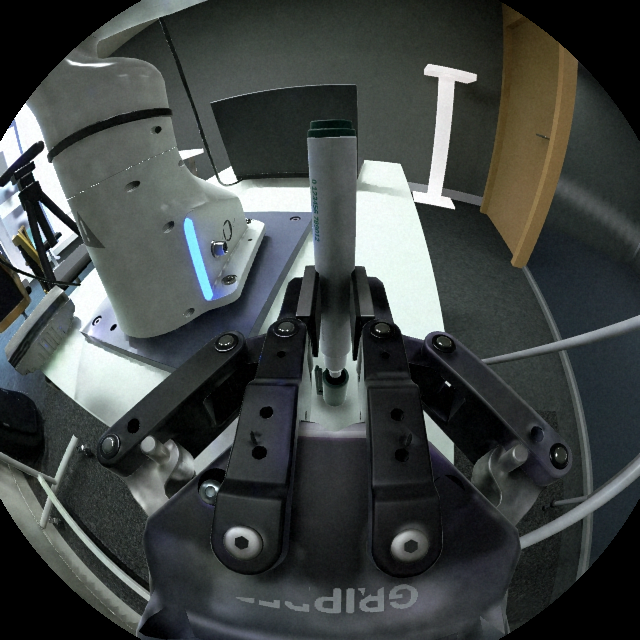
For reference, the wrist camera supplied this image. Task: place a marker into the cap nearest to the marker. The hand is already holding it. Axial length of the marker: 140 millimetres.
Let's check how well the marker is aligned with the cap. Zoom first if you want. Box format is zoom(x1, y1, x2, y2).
zoom(280, 310, 380, 410)
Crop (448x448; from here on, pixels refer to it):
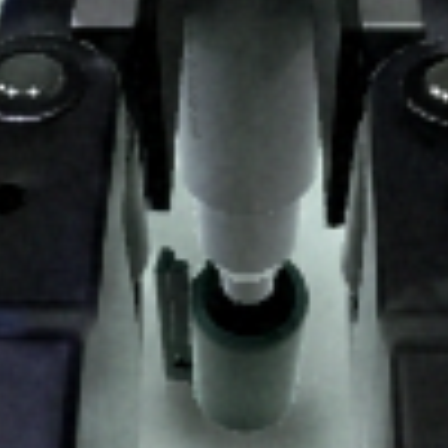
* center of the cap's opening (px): [249, 295]
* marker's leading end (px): [247, 300]
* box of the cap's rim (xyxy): [201, 255, 296, 337]
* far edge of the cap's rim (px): [249, 254]
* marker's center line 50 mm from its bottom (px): [248, 42]
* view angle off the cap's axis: 29.7 deg
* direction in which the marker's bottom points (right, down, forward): [0.04, 0.74, 0.67]
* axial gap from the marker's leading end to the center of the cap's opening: 2.0 mm
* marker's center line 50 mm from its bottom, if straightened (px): [248, 72]
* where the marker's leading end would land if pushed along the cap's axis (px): [247, 307]
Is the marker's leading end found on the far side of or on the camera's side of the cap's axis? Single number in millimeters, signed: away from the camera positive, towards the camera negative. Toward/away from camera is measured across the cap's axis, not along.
-2.0
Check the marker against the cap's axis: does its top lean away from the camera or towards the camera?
away
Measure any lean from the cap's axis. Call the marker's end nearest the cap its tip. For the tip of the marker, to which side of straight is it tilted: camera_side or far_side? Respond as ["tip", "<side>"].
["tip", "camera_side"]
